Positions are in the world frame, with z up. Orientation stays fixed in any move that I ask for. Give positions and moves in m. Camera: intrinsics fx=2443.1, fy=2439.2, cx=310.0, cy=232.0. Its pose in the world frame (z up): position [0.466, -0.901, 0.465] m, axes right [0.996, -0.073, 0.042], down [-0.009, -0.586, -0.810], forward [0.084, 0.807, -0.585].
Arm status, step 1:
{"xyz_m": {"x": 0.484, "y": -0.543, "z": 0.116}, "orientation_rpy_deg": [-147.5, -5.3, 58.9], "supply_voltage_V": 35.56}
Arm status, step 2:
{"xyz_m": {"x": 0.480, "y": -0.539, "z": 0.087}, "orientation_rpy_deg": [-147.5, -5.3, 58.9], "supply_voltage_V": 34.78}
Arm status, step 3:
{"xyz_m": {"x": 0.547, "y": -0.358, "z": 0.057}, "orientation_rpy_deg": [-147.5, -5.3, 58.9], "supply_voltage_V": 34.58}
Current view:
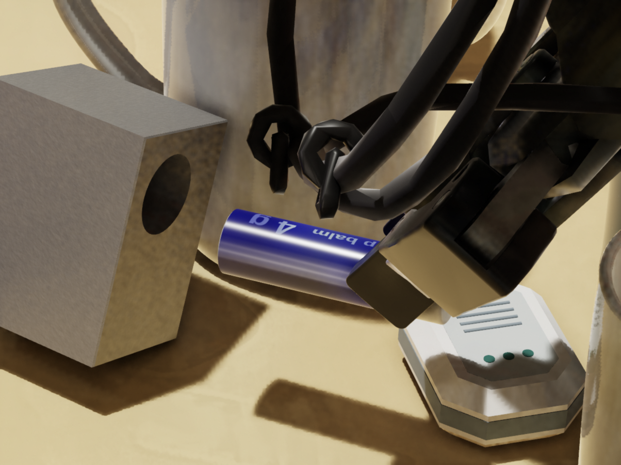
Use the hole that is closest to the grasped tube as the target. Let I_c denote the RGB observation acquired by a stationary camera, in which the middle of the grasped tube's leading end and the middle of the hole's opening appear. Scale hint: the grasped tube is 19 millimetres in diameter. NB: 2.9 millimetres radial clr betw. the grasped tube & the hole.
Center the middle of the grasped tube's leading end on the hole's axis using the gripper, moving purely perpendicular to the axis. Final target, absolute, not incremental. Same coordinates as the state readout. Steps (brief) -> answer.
Now at {"x": 0.547, "y": -0.358, "z": 0.057}
Move by {"x": 0.002, "y": 0.003, "z": 0.004}
x: 0.547 + 0.002 = 0.549
y: -0.358 + 0.003 = -0.355
z: 0.057 + 0.004 = 0.061
Final answer: {"x": 0.549, "y": -0.355, "z": 0.061}
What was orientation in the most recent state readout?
[-147.5, -5.3, 58.9]
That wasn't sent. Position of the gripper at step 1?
{"x": 0.484, "y": -0.543, "z": 0.116}
